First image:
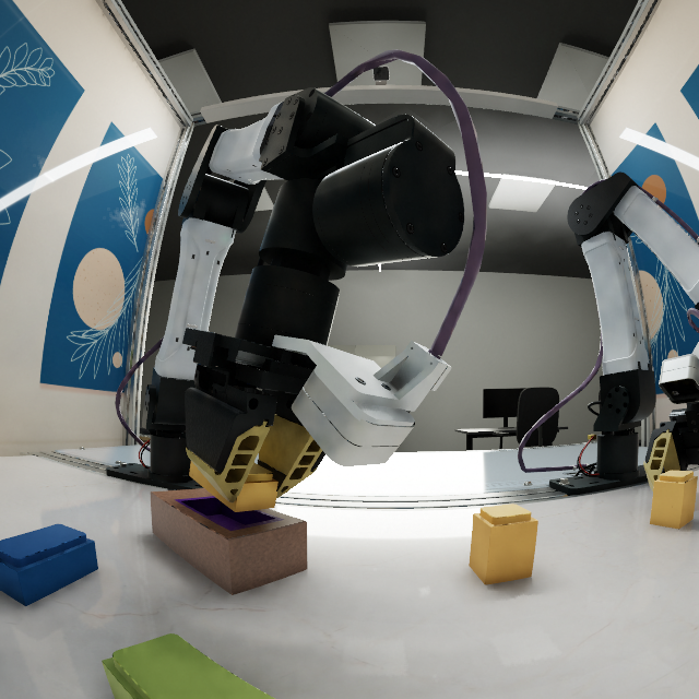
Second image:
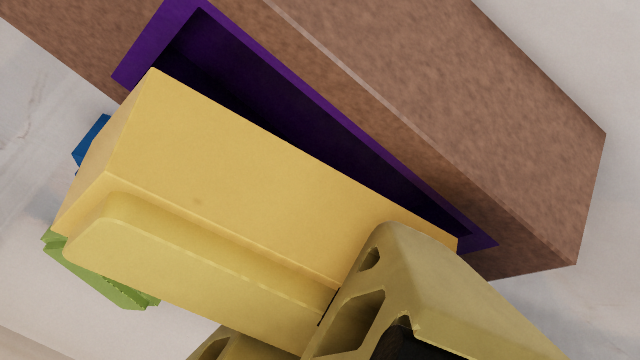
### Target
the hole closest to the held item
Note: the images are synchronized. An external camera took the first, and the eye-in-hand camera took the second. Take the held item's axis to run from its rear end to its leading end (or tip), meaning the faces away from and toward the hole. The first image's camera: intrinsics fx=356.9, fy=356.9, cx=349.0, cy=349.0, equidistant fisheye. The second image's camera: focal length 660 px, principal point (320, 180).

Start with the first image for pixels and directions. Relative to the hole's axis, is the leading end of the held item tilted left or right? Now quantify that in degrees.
left, 8°
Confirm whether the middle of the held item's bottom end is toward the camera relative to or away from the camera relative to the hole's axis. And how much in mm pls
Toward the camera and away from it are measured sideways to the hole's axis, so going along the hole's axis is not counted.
away, 5.2 mm
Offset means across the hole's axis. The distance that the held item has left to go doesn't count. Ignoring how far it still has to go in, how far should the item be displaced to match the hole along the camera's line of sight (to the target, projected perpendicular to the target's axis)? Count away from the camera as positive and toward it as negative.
-5.2 mm
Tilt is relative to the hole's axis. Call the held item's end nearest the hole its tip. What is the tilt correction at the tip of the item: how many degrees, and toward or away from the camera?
7° toward the camera
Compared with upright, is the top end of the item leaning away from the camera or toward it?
toward
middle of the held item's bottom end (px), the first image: (229, 491)
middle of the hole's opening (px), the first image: (224, 510)
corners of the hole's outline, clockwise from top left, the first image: (180, 501), (221, 496), (276, 518), (229, 527)
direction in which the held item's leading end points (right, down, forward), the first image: [-0.19, 0.98, -0.11]
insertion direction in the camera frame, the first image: [-0.02, 0.98, -0.18]
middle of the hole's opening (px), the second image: (298, 158)
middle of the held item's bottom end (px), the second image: (276, 189)
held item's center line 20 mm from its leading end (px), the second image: (246, 287)
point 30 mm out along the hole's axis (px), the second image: (231, 281)
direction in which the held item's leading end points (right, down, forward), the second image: [0.22, -0.84, 0.49]
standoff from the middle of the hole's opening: 12.2 mm
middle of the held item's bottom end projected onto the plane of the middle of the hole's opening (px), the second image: (302, 141)
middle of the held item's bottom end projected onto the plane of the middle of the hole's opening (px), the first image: (229, 508)
